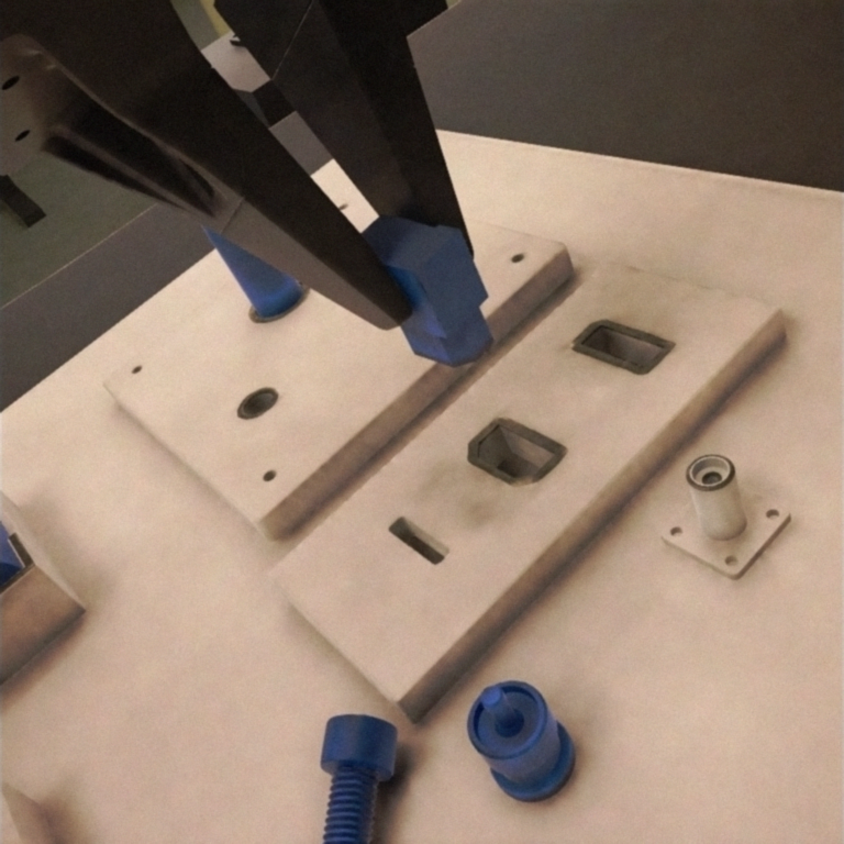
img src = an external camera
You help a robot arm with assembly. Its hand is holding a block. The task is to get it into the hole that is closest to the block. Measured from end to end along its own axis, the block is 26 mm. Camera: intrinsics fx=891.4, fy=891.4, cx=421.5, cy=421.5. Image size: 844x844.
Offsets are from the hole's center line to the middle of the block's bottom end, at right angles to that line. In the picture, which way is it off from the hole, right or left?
left
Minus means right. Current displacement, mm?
2.2 mm
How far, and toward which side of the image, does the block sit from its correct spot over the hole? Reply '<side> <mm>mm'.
left 2.2mm
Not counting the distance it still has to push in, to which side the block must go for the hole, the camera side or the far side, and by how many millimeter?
To the camera side, 1.5 mm.
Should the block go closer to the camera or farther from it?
Closer
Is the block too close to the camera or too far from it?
Too far
